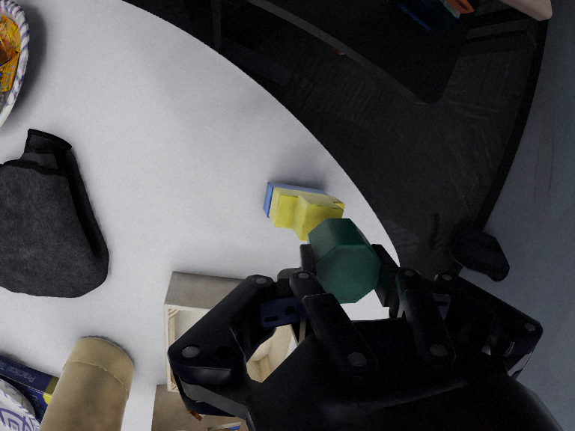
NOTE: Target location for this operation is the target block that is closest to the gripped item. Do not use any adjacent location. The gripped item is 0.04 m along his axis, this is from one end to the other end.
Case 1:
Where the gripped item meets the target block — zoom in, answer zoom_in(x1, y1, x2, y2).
zoom_in(260, 180, 390, 310)
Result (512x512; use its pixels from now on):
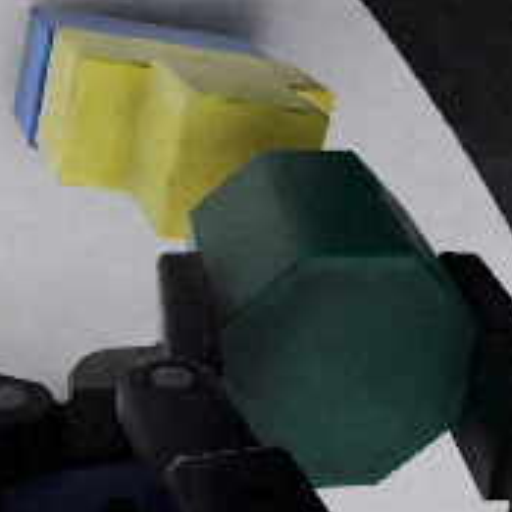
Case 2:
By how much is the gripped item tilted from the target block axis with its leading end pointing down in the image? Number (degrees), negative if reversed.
-1
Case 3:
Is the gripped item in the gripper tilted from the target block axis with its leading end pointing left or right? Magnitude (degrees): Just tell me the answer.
Right, 12°
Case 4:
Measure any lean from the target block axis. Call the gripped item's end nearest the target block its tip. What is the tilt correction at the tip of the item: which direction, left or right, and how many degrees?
Left, 12°
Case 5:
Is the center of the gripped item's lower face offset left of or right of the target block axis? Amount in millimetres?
Left, 2.5 mm
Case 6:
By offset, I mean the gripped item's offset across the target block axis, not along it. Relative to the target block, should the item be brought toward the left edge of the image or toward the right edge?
It should be brought toward the right edge.
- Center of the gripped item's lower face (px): (294, 253)
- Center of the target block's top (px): (244, 177)
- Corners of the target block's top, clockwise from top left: (189, 90), (334, 114), (295, 256), (153, 240)
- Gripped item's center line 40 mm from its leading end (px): (342, 378)
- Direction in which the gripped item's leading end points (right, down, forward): [-0.02, -0.33, 0.94]
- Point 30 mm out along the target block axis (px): (303, 238)
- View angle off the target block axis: 28°
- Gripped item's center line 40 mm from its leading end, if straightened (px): (400, 369)
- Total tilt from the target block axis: 12°
